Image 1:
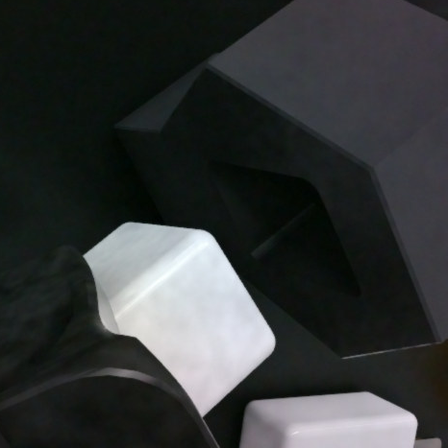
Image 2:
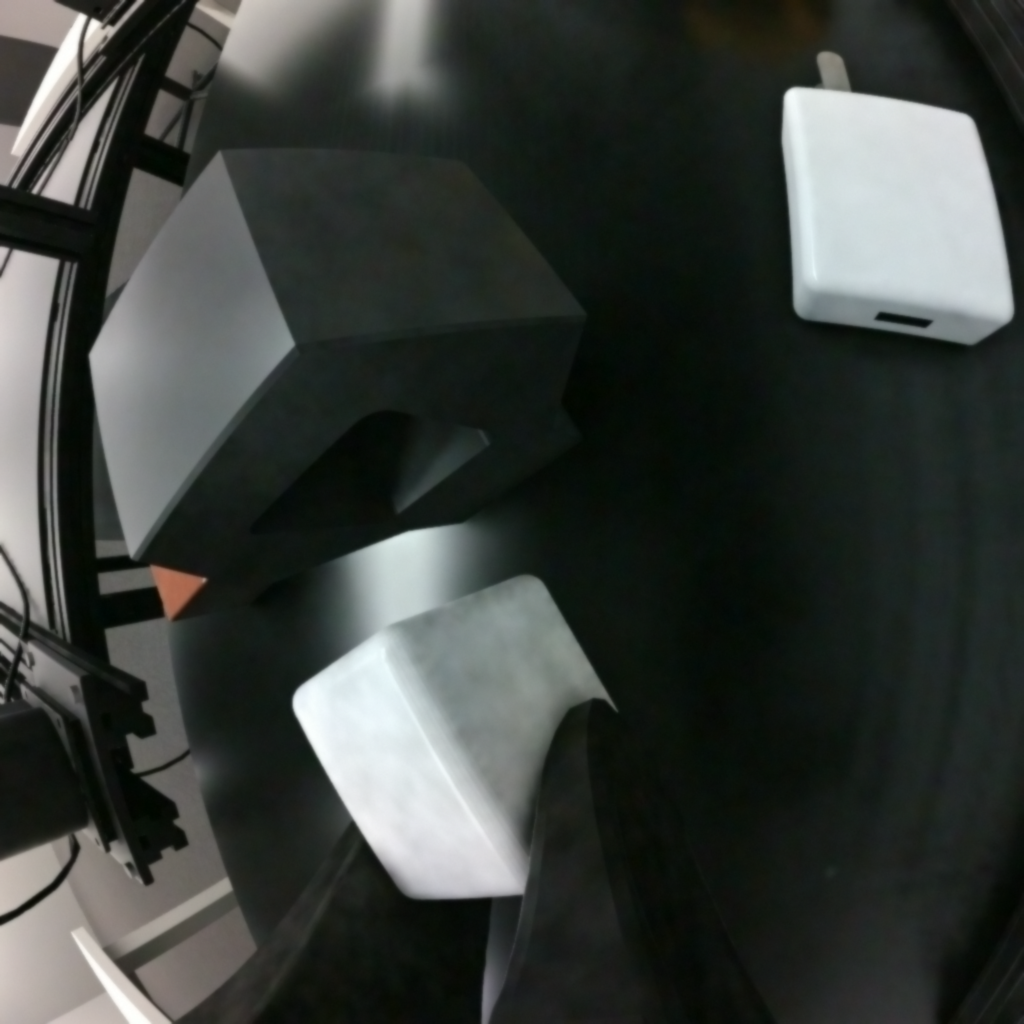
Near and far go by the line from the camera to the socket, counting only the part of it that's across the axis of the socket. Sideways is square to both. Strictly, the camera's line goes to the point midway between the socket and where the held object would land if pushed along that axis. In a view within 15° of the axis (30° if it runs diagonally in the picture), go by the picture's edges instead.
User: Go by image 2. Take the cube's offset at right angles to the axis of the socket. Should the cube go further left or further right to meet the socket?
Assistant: right
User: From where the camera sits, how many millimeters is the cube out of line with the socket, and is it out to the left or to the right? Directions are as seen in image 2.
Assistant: 6.0 mm, to the left
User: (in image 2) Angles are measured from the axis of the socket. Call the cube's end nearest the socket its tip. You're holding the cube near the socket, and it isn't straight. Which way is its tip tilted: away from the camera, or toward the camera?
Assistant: away
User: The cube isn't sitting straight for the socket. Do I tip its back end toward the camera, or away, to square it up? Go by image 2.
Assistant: Away
